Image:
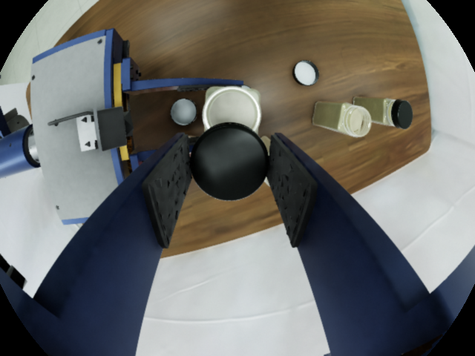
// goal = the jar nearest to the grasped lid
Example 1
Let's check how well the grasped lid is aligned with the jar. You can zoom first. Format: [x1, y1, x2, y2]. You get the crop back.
[160, 50, 370, 260]
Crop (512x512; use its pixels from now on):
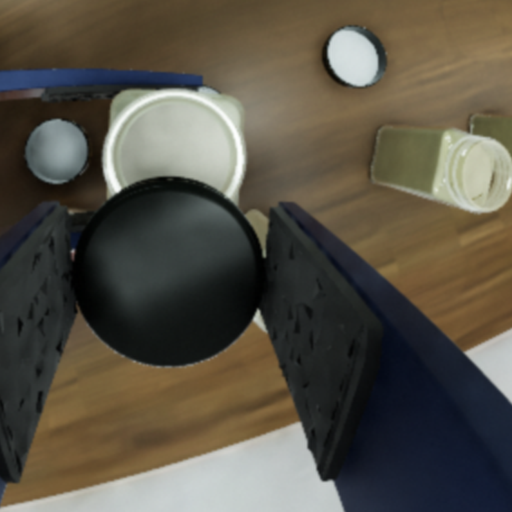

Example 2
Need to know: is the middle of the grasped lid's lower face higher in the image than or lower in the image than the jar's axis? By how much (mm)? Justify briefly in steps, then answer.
Leading end at (169, 266), jar at (174, 159)
Gap along the axis ≈ 16.0 mm
Pushed straight on, it lands at (170, 249)
Its miss has a component of 90.2 px toward the bottom of the picture
Scale that way ≈ 3.81 px/mm
Offset = 90.2 / 3.81 = 23.7 mm
=> 23.7 mm lower

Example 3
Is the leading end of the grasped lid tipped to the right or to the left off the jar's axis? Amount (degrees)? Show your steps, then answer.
Leading end at (169, 266)
10 mm back along its center line: (168, 276)
If it were straight, that would be at (168, 280)
The difference has a component of 0.4 px to the right
At about 4.83 px/mm, that's 0.4 / 4.83 = 0.1 mm
Its rear end leans asin(0.1 / 10) = 1° that way, so its leading end points to the left
=> 1 degree left
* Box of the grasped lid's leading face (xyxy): [80, 176, 258, 350]
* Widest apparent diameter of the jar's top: 141 px
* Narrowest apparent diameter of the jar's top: 136 px
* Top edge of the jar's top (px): (174, 89)
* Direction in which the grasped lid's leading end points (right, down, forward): [-0.03, -0.30, 0.95]
